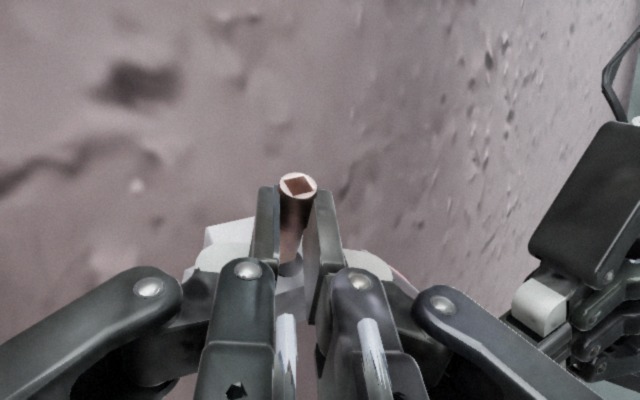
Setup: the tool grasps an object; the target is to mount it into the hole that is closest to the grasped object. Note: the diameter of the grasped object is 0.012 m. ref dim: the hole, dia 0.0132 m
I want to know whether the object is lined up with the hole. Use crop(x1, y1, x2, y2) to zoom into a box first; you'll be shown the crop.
crop(200, 170, 340, 310)
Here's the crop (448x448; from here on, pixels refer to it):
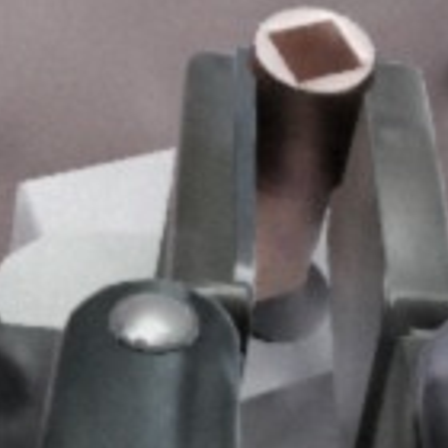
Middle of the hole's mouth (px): (274, 292)
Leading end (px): (268, 274)
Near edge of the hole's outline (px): (255, 339)
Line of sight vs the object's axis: 38°
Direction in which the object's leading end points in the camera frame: [-0.19, 0.70, 0.69]

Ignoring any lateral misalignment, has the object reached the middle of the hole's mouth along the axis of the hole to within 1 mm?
No
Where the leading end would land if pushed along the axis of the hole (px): (255, 307)
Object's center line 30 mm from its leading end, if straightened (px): (335, 104)

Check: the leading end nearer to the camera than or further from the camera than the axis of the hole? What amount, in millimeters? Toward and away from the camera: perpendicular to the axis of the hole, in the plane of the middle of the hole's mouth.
Nearer, 3 mm

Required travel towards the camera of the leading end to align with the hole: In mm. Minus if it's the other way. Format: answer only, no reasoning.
-3

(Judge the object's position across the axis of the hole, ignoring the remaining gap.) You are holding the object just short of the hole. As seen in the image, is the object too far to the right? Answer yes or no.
No

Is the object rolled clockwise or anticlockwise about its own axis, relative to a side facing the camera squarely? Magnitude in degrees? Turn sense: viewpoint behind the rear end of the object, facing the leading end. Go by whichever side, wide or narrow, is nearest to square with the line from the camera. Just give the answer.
Anticlockwise, 34°

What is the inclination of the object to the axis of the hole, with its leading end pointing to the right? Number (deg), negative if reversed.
+6

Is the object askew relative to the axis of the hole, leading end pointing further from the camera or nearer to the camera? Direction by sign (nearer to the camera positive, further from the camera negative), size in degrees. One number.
+4

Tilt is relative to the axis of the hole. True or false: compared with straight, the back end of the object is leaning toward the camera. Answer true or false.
false
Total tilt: 7°
